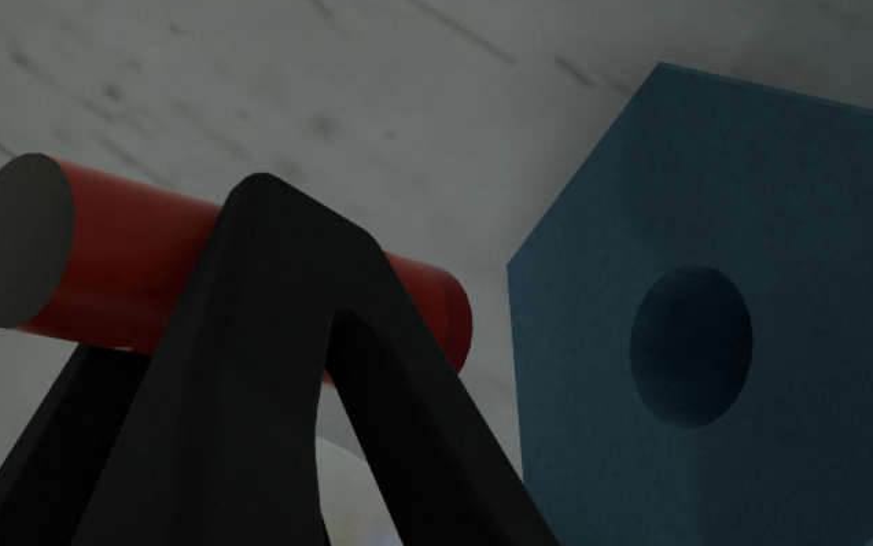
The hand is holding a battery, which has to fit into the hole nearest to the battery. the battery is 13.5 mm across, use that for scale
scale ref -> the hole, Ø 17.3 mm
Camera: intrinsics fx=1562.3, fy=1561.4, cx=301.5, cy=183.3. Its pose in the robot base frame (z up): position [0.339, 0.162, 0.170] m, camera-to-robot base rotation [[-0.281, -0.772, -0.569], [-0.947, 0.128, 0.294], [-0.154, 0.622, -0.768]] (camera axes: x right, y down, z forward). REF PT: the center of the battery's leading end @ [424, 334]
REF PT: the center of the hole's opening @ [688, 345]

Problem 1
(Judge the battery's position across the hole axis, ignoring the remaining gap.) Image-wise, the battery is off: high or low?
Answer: Low
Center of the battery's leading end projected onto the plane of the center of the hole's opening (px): [652, 363]
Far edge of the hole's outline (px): [630, 338]

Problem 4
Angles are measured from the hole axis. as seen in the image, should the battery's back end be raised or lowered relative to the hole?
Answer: it should be lowered.

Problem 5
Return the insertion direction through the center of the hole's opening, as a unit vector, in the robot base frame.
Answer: [-0.65, -0.62, -0.44]

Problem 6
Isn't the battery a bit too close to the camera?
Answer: No

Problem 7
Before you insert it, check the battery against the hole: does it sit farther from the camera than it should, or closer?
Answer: Farther
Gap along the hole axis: 31.0 mm
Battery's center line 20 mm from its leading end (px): [283, 301]

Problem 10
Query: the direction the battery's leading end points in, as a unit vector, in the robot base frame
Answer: [-0.76, -0.41, -0.51]

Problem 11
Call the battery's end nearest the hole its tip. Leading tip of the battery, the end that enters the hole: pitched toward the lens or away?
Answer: Away
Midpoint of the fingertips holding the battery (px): [245, 253]
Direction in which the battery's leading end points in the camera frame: [0.68, 0.21, 0.70]
